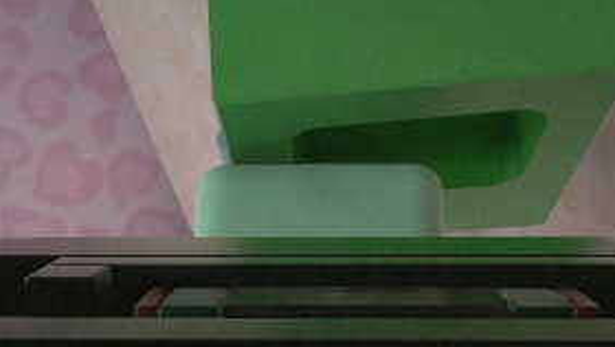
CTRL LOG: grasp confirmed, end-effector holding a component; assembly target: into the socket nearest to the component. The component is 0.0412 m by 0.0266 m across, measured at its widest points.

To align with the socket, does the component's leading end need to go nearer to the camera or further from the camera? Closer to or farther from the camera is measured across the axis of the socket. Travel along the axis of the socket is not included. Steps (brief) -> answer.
Leading end at x=319, y=198, socket at x=412, y=159
Gap along the axis ≈ 3.8 mm
Pushed straight in, it lands at x=318, y=179
Its miss has a component of 9.2 px further from the camera
Scale that way ≈ 2.53 px/mm
Offset = 9.2 / 2.53 = 3.6 mm
Final answer: Nearer
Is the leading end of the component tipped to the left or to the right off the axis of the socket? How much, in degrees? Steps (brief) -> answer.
Leading end at x=319, y=198
10 mm back along its center line: x=318, y=248
If it were straight, that would be at x=323, y=251
The difference has a component of 4.0 px to the left
At about 5.71 px/mm, that's 4.0 / 5.71 = 0.7 mm
Its back end leans asin(0.7 / 10) = 4° that way, so its leading end points to the right
Final answer: Right, 4°
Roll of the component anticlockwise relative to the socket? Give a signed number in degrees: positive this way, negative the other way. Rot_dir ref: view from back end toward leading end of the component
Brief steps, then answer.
Across its leading end, its midline runs from x=208, y=198 to x=432, y=198
Matched to the socket, that would run from x=208, y=200 to x=433, y=197
So it's rolled about 1° clockwise
Final answer: -1
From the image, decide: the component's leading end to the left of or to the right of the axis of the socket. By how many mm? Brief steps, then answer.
Leading end at x=319, y=198, socket at x=412, y=159
Gap along the axis ≈ 3.8 mm
Pushed straight in, it lands at x=318, y=179
Its miss has a component of 95.6 px to the left
Scale that way ≈ 5.72 px/mm
Offset = 95.6 / 5.72 = 16.7 mm
Final answer: Left, 16.7 mm
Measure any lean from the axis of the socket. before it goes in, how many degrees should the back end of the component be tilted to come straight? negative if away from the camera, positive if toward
-7°
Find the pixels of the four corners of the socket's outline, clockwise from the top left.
x=285, y=130, x=555, y=106, x=519, y=183, x=294, y=202
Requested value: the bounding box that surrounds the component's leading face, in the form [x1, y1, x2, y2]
[198, 157, 442, 233]
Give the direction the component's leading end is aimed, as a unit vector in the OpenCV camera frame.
[0.03, -0.94, 0.33]
